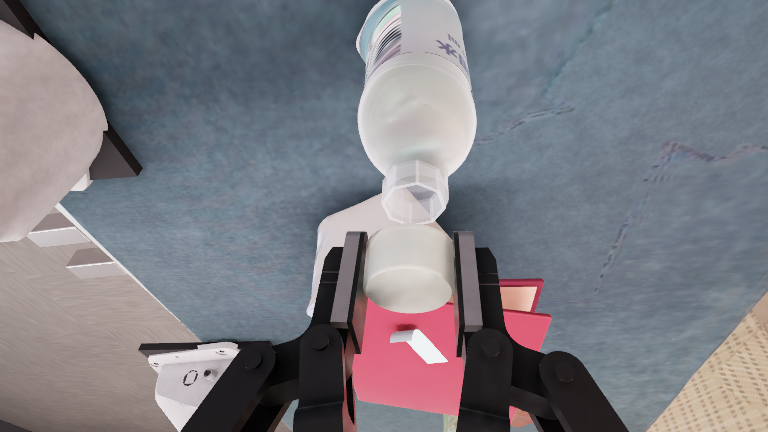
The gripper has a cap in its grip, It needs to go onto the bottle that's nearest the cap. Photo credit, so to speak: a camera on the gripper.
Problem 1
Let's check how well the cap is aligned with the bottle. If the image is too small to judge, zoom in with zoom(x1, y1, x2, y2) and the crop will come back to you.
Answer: zoom(280, 120, 510, 350)
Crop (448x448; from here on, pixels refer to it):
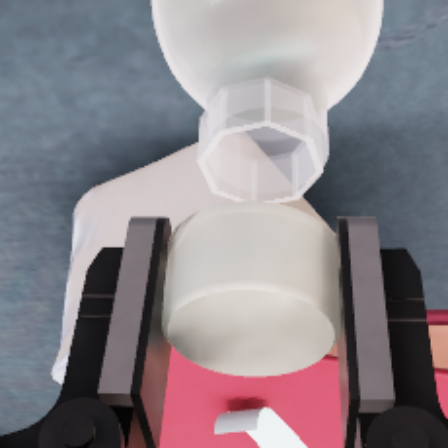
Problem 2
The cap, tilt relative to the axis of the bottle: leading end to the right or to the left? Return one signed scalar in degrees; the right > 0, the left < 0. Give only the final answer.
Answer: 1
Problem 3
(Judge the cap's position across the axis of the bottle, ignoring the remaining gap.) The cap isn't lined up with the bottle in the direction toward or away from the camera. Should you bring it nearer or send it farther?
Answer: Farther
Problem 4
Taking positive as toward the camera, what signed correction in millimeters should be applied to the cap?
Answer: -3.3 mm
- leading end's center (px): [252, 255]
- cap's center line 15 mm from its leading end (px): [250, 326]
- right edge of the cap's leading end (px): [338, 257]
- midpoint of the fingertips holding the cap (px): [252, 273]
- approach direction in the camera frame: [0.05, -0.74, 0.67]
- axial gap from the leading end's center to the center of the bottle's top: 25.8 mm
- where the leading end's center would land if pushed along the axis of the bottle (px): [253, 155]
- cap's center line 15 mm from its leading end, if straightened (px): [251, 325]
